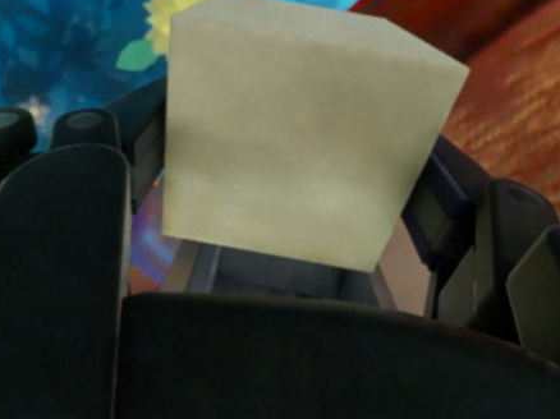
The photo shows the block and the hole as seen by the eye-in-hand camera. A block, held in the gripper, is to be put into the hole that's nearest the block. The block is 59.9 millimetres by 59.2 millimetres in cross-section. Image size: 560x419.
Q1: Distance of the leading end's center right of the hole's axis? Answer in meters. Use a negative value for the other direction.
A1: -0.016

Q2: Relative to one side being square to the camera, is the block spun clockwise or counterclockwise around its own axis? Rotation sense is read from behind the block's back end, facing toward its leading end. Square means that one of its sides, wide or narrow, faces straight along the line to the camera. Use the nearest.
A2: counterclockwise

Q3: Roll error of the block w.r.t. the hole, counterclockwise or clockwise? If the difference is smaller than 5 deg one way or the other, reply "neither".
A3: neither

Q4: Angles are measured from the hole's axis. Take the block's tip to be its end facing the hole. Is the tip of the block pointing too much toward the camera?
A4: No

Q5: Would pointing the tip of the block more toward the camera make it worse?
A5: No

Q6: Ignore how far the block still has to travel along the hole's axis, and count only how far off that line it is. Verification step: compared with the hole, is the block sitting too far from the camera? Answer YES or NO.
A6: YES

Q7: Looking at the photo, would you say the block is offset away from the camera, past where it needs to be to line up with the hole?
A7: Yes
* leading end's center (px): [270, 186]
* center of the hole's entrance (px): [294, 275]
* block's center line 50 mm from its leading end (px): [301, 53]
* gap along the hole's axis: 0.031 m
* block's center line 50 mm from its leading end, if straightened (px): [302, 48]
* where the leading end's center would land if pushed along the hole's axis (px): [254, 257]
